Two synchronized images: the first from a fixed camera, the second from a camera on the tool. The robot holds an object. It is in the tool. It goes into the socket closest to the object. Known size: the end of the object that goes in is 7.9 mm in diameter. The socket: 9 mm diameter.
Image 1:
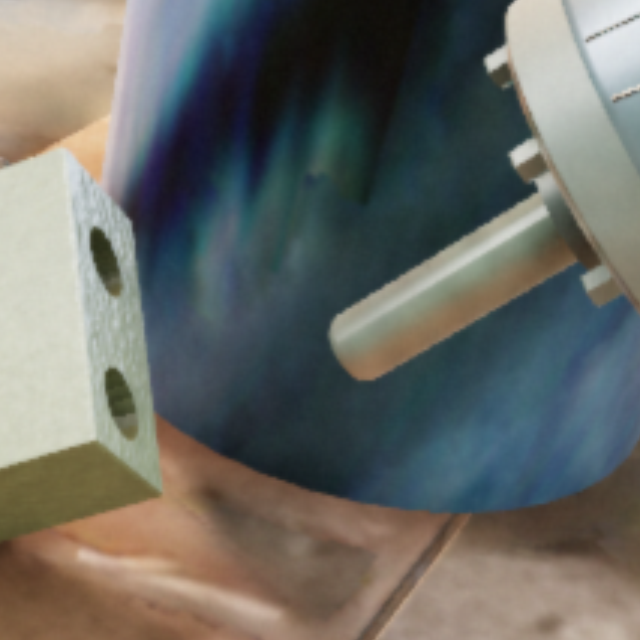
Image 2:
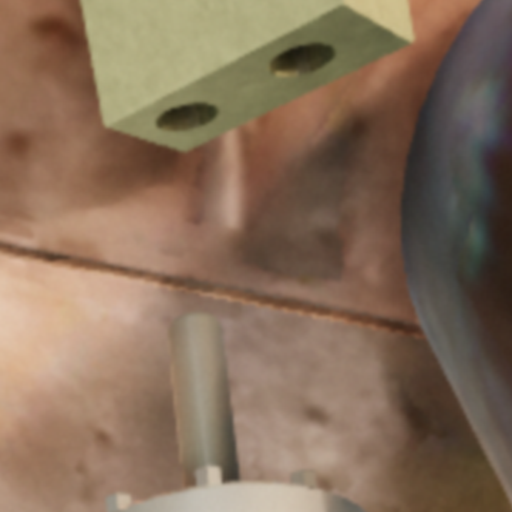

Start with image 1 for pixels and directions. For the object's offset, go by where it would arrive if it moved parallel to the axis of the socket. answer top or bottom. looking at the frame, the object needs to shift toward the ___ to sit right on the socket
top
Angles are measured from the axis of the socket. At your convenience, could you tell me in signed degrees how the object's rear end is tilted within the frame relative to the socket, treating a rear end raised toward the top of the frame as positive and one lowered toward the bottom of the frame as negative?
+13°
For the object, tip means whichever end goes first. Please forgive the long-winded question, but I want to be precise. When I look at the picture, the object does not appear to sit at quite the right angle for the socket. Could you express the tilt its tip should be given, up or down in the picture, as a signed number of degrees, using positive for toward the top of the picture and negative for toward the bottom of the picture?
+13°
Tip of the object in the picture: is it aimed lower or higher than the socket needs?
lower
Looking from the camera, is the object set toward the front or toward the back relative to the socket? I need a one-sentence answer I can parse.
It is set toward the front.
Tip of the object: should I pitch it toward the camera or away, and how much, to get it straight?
Toward, 11°
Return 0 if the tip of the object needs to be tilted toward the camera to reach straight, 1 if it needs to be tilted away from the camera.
0
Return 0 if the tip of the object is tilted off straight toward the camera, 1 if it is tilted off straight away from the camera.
1
